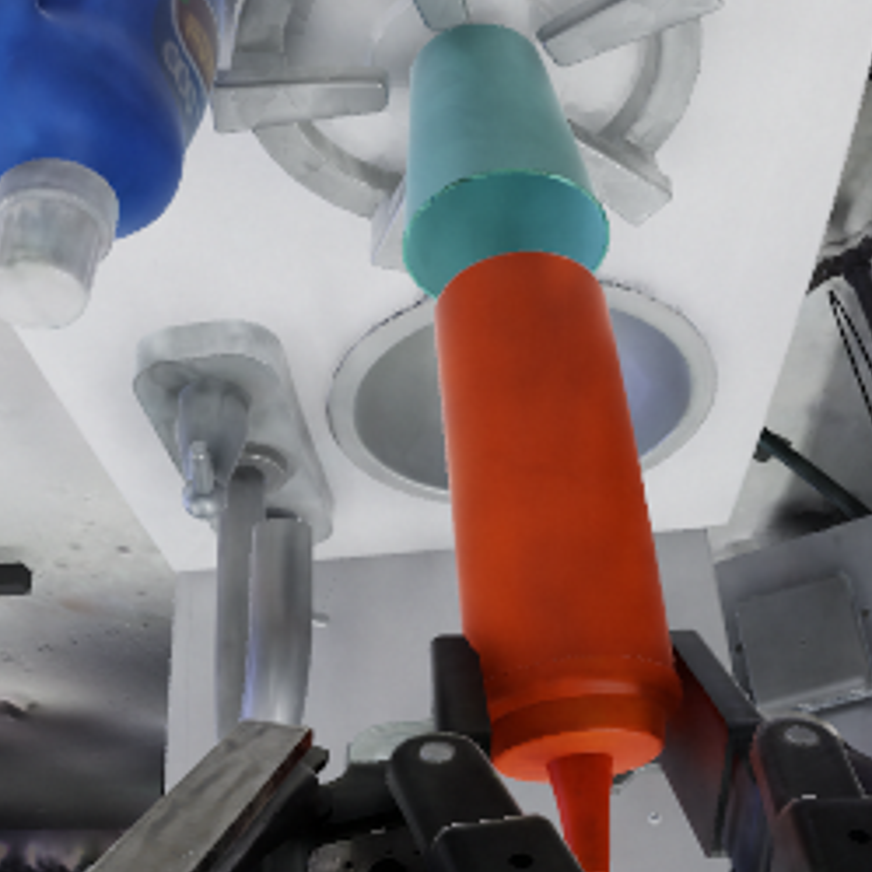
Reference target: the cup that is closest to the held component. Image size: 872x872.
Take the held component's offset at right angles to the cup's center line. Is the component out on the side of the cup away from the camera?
No
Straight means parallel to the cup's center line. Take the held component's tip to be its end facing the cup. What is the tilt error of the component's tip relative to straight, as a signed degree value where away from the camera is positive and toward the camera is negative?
+2°
